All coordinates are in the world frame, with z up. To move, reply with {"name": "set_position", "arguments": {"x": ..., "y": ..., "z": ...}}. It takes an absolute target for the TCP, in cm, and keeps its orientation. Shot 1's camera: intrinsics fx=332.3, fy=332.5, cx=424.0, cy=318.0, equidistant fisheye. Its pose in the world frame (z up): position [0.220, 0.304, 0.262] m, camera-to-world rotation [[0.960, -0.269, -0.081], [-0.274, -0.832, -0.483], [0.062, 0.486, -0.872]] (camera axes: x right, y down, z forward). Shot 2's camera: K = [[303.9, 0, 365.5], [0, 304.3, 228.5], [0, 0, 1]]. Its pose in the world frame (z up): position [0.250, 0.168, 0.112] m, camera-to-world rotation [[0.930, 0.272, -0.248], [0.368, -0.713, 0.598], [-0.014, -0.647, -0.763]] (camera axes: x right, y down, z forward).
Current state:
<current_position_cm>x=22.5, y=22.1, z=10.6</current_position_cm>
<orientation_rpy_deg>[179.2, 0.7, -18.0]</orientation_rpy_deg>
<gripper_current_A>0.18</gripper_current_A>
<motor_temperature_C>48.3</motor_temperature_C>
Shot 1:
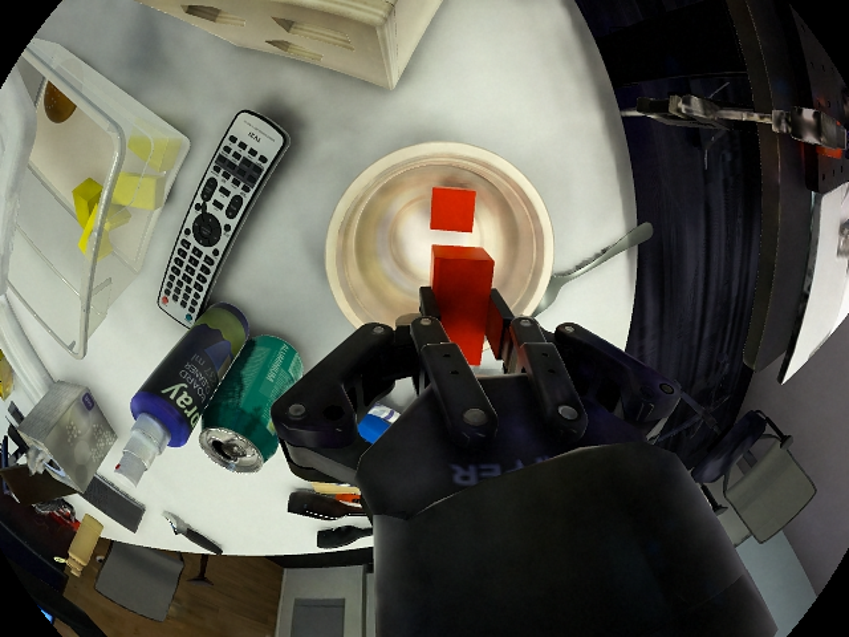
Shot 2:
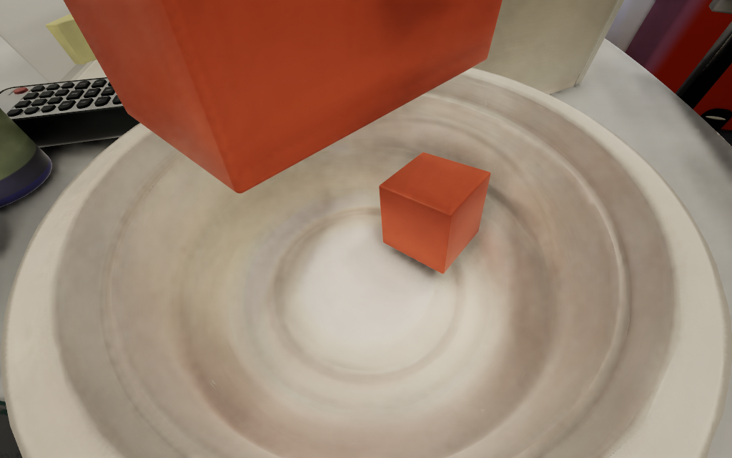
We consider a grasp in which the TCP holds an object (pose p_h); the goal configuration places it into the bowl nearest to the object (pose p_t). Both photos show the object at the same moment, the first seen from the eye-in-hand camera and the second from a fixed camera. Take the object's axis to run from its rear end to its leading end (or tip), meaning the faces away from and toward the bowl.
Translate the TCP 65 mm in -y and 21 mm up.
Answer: {"name": "set_position", "arguments": {"x": 22.5, "y": 15.6, "z": 12.7}}
